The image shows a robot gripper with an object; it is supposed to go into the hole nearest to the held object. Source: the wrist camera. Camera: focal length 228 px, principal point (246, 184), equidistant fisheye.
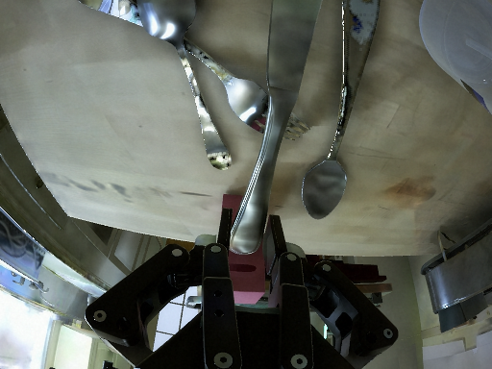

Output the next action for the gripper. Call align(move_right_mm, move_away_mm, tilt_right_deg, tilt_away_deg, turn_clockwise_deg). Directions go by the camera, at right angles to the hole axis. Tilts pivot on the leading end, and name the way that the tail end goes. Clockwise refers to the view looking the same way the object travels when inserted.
align(2.3, -6.9, 0, -10, 0)
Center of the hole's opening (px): (240, 267)
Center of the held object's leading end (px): (241, 252)
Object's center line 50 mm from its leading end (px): (253, 208)
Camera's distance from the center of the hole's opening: 18.9 cm
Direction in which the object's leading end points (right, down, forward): [-0.16, 0.76, 0.63]
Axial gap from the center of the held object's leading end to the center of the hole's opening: 14.9 mm
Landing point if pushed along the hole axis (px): (239, 259)
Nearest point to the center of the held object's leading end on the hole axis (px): (242, 261)
